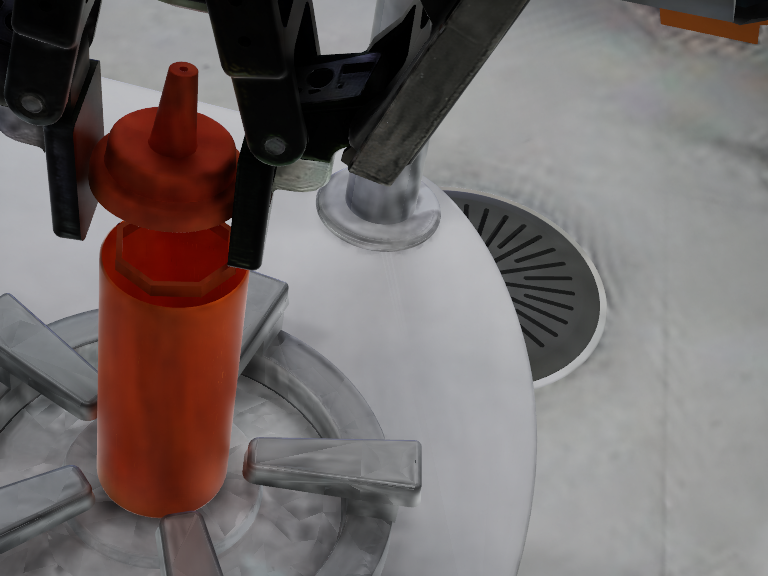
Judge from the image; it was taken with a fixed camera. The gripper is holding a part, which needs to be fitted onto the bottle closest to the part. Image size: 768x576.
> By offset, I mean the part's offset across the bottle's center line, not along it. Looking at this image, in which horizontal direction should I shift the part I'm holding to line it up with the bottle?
To the right.
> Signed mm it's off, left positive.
2 mm
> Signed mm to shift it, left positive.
-2 mm
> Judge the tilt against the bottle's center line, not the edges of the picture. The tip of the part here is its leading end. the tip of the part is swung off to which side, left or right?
left
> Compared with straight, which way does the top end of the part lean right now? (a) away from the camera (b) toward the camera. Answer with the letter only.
a
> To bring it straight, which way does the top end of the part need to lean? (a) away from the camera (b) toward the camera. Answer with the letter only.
b
